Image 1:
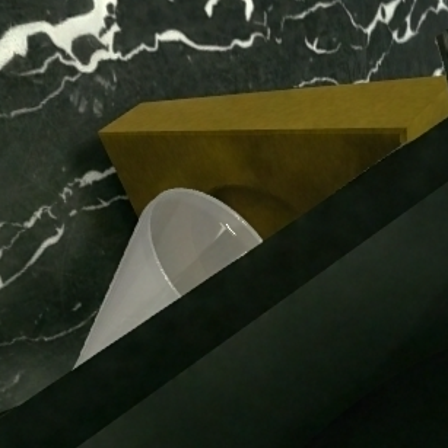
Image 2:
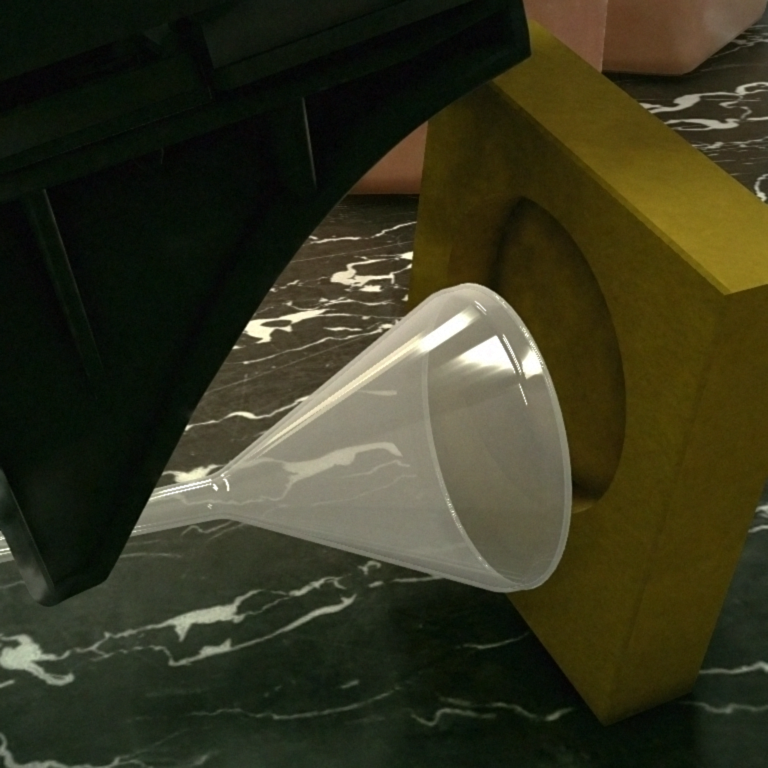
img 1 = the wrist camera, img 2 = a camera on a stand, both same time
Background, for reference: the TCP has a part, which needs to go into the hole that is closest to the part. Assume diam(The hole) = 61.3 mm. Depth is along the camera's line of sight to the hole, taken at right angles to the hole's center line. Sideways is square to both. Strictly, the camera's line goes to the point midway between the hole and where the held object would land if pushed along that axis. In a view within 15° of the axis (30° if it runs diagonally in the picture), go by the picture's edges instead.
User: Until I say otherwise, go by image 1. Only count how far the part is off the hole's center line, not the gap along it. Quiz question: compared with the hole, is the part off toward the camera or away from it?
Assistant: Away from it
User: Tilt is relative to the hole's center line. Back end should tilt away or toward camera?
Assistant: away
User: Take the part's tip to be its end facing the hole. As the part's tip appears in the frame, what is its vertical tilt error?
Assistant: Tip tilted down
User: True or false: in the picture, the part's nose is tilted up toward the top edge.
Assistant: False
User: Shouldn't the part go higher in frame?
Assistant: No
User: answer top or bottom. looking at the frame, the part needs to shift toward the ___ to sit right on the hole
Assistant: bottom
